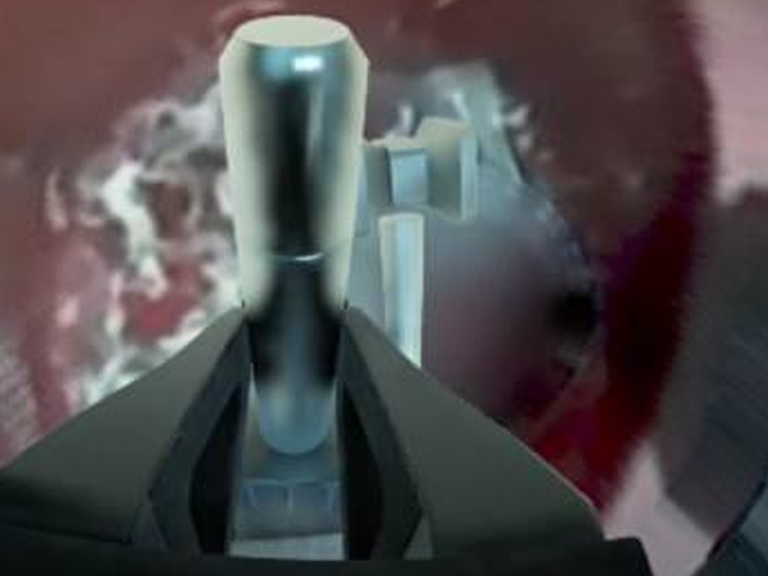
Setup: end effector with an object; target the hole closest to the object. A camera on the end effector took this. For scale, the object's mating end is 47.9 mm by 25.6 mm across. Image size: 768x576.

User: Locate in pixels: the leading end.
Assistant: (293, 476)
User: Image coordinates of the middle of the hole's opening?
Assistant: (301, 497)
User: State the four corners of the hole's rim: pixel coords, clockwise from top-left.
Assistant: (228, 463), (366, 453), (377, 529), (231, 541)
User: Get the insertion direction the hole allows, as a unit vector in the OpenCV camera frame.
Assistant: [0.01, 0.58, 0.81]
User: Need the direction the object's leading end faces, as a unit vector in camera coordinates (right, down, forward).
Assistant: [0.02, 0.63, 0.78]
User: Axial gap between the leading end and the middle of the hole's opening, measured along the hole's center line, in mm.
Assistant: Hard to tell at this size: probably 9 to 29 mm. A closer look would help.
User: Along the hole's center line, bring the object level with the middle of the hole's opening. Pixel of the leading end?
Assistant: (292, 495)
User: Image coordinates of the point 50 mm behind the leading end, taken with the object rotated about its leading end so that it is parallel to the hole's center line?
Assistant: (297, 410)
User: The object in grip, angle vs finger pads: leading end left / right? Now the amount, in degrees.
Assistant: 0°
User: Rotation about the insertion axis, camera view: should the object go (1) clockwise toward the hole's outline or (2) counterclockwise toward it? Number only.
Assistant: 2
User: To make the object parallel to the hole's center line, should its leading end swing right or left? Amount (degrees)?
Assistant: Left, 1°
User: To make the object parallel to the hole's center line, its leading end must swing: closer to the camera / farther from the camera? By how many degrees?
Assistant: Farther, 3°
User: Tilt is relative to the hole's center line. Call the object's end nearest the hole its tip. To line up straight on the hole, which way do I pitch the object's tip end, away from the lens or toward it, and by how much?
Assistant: Away from the lens, 3°
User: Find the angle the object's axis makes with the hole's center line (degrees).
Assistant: 3°
